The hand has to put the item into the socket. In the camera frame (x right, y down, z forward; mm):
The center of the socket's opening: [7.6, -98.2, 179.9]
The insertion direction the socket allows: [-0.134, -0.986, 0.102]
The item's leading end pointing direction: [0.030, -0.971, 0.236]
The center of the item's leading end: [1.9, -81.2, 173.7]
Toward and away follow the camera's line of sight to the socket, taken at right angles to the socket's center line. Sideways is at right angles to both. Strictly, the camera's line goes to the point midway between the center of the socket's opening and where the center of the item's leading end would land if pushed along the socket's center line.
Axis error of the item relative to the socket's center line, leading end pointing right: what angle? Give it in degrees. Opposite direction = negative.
8
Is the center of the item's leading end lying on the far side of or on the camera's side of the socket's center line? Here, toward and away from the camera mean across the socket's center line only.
Camera's side
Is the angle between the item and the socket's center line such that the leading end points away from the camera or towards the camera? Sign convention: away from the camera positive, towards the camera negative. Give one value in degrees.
9
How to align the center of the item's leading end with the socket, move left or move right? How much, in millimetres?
Right, 7.4 mm
